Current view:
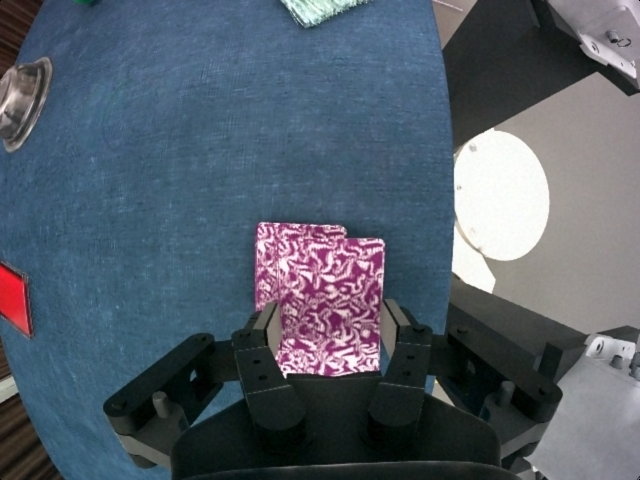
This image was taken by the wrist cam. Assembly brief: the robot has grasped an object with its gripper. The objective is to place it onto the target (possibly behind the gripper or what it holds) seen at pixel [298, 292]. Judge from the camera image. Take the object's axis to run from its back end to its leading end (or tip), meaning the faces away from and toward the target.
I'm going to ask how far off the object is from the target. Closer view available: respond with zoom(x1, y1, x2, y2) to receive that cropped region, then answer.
zoom(220, 180, 470, 430)
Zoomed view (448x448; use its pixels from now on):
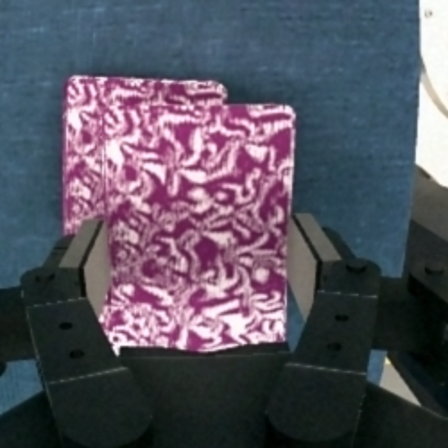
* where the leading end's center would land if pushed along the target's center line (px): (196, 223)
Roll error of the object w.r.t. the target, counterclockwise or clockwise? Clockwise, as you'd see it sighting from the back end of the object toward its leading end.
counterclockwise
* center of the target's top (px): (141, 201)
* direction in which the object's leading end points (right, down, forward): [0.00, -0.14, 0.99]
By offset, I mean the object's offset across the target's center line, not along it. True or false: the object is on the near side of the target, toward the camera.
False
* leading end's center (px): (198, 243)
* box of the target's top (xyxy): [62, 74, 230, 314]
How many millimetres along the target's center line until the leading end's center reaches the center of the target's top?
Unclear when looking along the axis: roughly 11 to 31 mm. A side view would help.
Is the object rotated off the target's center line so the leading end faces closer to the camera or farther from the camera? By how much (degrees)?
closer, 5 degrees
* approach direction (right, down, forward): [0.01, -0.06, 1.00]
